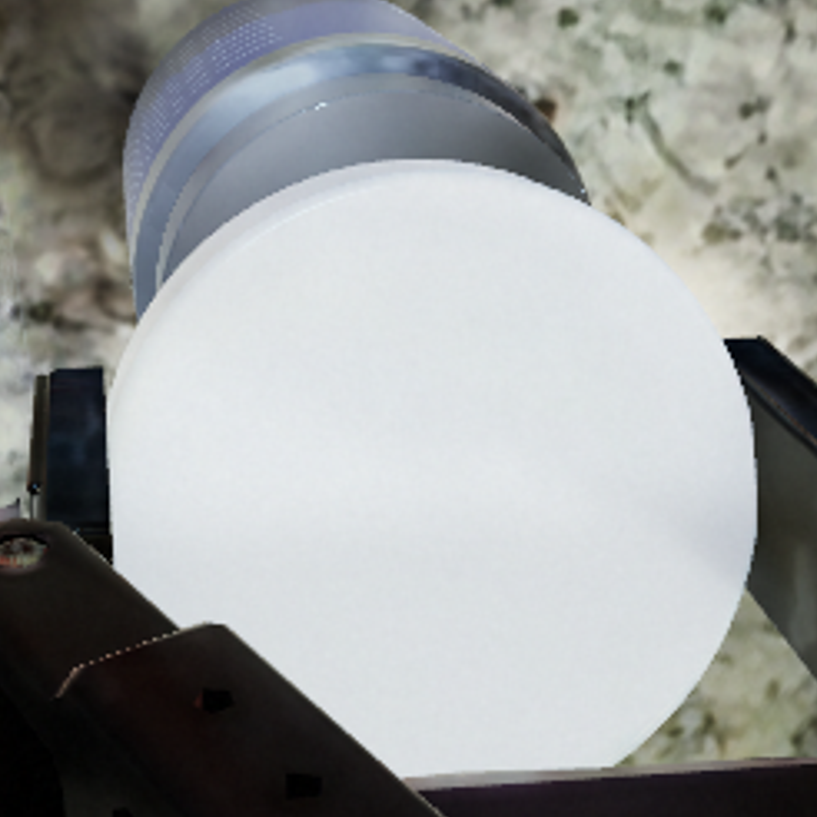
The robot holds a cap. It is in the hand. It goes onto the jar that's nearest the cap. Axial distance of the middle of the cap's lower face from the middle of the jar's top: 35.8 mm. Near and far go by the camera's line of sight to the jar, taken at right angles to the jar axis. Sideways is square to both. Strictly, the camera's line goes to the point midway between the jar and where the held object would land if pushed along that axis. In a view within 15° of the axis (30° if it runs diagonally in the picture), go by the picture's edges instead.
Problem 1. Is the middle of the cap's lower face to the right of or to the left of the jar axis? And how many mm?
6.1 mm left
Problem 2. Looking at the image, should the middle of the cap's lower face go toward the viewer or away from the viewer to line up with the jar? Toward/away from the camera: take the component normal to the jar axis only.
Toward
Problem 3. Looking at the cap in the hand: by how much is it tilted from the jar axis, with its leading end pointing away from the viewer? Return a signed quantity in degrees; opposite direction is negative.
+10
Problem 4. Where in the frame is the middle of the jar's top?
(385, 313)
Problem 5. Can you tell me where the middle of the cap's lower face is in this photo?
(410, 471)
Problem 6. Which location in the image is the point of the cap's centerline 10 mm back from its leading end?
(429, 498)
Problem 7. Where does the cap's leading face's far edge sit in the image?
(558, 741)
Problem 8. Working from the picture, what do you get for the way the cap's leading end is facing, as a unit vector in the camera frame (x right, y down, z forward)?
[-0.01, -0.05, 1.00]
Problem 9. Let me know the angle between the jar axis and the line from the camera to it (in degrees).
23
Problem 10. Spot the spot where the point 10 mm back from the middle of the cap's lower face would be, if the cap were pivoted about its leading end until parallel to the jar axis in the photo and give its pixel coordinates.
(432, 516)
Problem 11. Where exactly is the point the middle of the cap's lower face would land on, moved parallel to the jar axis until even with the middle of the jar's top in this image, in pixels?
(349, 347)
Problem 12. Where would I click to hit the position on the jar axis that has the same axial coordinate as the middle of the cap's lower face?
(454, 429)
